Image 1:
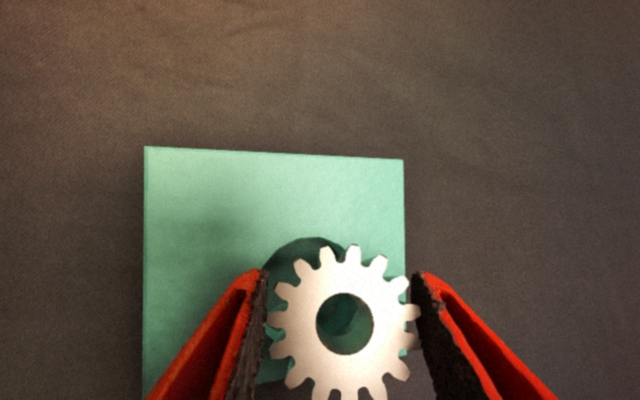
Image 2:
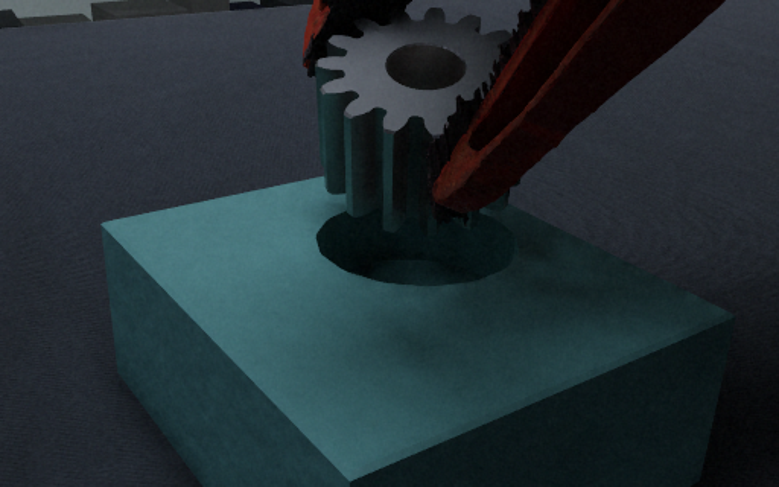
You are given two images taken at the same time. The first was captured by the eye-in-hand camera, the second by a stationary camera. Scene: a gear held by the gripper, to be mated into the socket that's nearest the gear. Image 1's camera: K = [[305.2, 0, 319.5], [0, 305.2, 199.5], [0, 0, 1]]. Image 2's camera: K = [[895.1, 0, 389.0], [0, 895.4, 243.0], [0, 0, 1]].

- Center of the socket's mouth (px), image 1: [310, 292]
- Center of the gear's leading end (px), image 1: [336, 312]
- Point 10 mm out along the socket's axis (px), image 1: [319, 299]
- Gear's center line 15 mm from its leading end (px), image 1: [340, 318]
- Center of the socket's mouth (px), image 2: [417, 239]
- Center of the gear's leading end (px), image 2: [420, 166]
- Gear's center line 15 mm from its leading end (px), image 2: [423, 109]
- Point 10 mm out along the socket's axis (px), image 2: [419, 195]
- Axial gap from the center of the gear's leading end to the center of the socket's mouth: 14 mm
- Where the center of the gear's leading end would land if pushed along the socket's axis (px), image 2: [417, 227]
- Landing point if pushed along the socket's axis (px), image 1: [322, 301]

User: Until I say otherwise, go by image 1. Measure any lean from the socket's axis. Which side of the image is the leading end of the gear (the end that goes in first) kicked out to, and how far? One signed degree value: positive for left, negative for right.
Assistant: -17.0°

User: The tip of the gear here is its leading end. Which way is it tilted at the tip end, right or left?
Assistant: right

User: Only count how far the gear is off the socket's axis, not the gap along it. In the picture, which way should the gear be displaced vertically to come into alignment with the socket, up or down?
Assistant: Up

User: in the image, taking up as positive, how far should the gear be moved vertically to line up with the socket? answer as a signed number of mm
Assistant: +4 mm

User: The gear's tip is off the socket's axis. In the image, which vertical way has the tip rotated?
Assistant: Down
